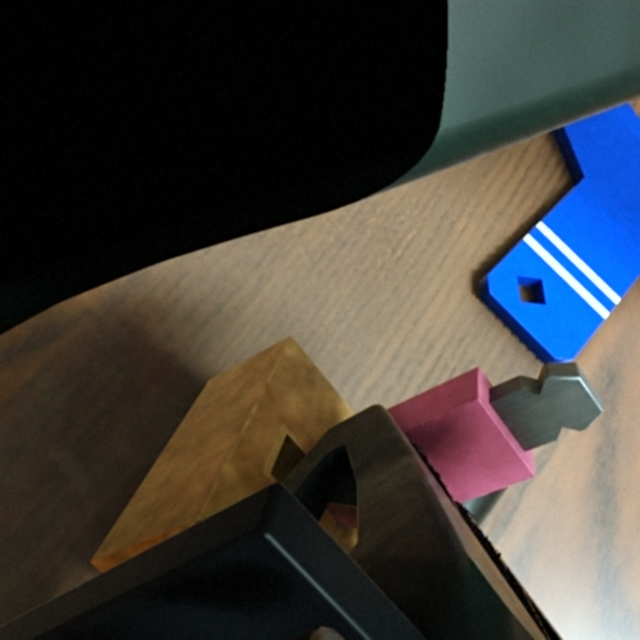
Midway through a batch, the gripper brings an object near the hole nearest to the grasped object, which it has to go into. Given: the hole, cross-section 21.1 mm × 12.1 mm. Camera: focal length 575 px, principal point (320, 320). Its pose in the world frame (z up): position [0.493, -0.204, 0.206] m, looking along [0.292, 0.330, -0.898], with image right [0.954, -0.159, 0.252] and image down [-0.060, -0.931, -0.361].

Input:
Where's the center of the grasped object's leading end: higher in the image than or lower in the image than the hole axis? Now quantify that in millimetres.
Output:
lower, 2.9 mm

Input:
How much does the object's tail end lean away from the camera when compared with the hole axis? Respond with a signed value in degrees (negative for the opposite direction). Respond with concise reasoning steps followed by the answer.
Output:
Leading end at (330, 492)
50 mm back along its center line: (541, 406)
If it were straight, that would be at (546, 414)
The difference has a component of 0.1 px closer to the camera
At about 1.24 px/mm, that's 0.1 / 1.24 = 0.1 mm
Its tail end leans asin(0.1 / 50) = 0° that way
So: 0

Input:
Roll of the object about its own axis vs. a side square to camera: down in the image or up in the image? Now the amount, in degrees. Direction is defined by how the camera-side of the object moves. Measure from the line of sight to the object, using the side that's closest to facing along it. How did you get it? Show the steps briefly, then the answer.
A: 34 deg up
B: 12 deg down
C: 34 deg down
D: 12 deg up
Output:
Across its leading end, its midline runs from (316, 475) to (344, 508)
Square to the camera, that would run from (322, 469) to (339, 515)
So it's rolled about 34° down in the image
So: C

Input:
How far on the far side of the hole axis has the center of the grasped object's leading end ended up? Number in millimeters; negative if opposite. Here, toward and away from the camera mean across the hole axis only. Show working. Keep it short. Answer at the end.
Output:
Leading end at (330, 492), hole at (308, 485)
Gap along the axis ≈ 1.1 mm
Pushed straight in, it lands at (327, 493)
Its miss has a component of 14.9 px farther from the camera
Scale that way ≈ 2.62 px/mm
Offset = 14.9 / 2.62 = 5.7 mm
So: 5.7

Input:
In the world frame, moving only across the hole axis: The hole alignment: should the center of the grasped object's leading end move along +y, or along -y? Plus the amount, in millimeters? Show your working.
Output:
Move down in the image ≈ -2.9 mm, along [0.19, -0.98, 0.00]
Move farther from the camera ≈ -5.7 mm, along [0.76, 0.15, -0.64]
y: -2.9 × -0.98 + -5.7 × 0.15 = 2.0 mm
So: +y, 2.0 mm

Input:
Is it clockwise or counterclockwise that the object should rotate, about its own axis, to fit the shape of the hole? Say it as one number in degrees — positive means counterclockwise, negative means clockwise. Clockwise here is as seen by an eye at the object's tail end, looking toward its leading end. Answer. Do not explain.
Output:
3

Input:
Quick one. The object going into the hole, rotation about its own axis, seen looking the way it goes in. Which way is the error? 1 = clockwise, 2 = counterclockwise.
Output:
1

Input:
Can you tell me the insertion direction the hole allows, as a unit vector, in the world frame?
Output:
[-0.63, -0.12, -0.77]

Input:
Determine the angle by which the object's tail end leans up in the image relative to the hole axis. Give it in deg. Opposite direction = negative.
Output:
2

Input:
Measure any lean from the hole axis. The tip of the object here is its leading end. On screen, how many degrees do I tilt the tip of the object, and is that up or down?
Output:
2°, up

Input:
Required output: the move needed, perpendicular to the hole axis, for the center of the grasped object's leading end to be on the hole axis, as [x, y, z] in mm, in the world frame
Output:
[-4.8, 2.0, 3.6]

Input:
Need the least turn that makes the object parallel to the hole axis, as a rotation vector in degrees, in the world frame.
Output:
[1, 0, -1]

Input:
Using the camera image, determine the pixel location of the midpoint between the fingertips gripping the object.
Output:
(386, 456)

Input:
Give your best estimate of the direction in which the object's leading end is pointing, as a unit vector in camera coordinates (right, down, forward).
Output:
[-0.76, 0.45, 0.46]
